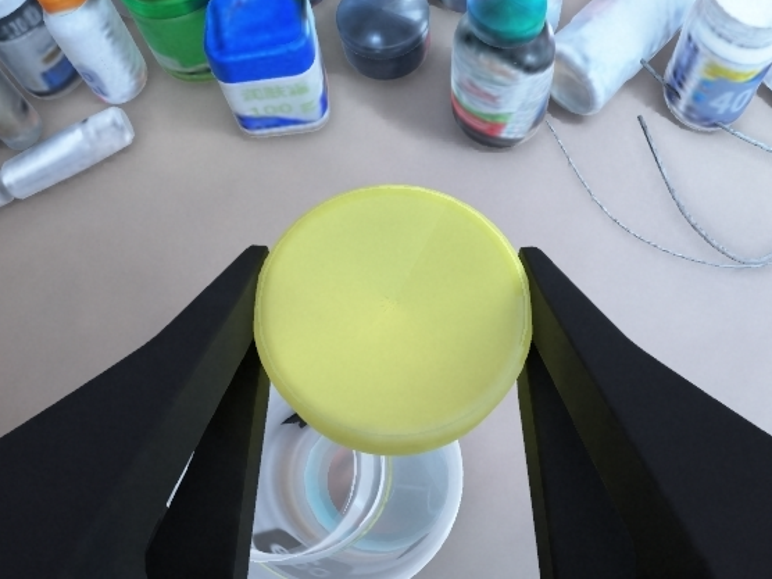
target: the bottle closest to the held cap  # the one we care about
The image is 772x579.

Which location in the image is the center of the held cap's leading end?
(393, 335)
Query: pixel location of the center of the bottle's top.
(253, 458)
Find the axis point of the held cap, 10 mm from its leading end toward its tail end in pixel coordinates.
(393, 319)
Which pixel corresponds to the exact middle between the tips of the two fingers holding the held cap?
(393, 275)
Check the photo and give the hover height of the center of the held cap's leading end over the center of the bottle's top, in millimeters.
4
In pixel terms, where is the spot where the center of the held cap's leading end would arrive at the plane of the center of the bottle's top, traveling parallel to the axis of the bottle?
(395, 341)
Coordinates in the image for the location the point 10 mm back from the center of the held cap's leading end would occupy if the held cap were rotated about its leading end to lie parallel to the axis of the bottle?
(387, 321)
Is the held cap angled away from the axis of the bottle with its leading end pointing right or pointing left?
left
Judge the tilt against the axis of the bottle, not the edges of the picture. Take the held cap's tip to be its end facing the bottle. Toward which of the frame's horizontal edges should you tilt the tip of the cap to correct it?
Toward the top edge
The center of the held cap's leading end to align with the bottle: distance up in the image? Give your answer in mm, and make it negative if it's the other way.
-22
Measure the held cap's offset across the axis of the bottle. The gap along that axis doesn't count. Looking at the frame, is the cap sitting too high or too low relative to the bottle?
Too high
